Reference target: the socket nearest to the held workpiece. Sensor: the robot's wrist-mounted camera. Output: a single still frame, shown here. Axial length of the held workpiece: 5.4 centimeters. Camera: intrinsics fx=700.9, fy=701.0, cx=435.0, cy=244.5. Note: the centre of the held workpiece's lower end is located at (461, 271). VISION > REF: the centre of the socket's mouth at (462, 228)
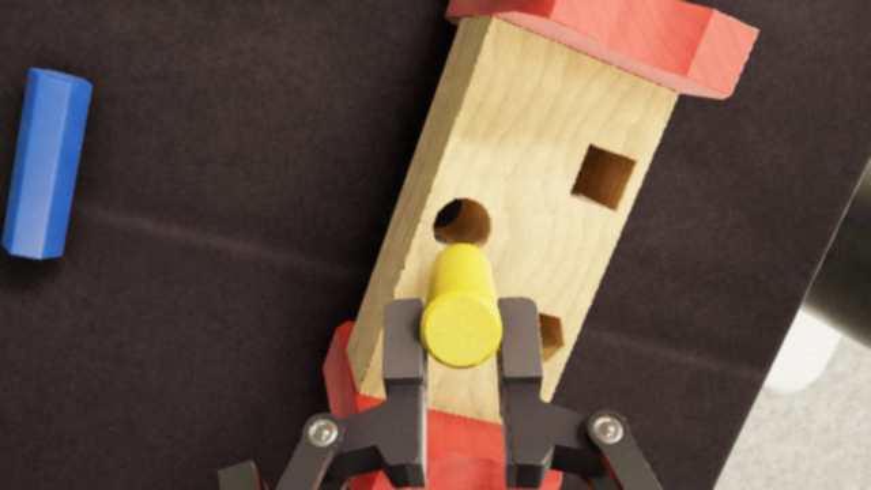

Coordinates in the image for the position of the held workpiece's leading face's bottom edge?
(461, 300)

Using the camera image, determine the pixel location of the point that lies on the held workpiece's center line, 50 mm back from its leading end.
(461, 325)

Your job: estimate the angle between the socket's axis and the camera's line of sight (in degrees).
22 degrees

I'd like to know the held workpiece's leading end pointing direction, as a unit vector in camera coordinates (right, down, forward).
[0.04, -0.17, 0.98]

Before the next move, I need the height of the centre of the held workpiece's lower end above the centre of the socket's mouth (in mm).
6 mm

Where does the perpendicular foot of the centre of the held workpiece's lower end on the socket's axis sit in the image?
(469, 234)

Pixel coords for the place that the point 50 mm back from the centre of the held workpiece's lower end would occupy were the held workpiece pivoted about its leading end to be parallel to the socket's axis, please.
(527, 351)

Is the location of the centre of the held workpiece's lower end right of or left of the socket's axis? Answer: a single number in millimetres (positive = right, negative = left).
-2

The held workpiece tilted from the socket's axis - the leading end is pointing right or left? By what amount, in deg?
Right, 15 degrees

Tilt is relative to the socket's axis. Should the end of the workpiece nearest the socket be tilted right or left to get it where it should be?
left

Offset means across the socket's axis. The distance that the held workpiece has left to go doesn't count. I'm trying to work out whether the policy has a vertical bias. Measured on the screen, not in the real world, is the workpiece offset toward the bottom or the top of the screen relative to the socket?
Bottom

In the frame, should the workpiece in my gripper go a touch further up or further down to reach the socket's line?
up

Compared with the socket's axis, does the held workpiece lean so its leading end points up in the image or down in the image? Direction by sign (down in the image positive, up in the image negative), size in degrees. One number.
7

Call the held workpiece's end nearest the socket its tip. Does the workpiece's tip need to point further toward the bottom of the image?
No
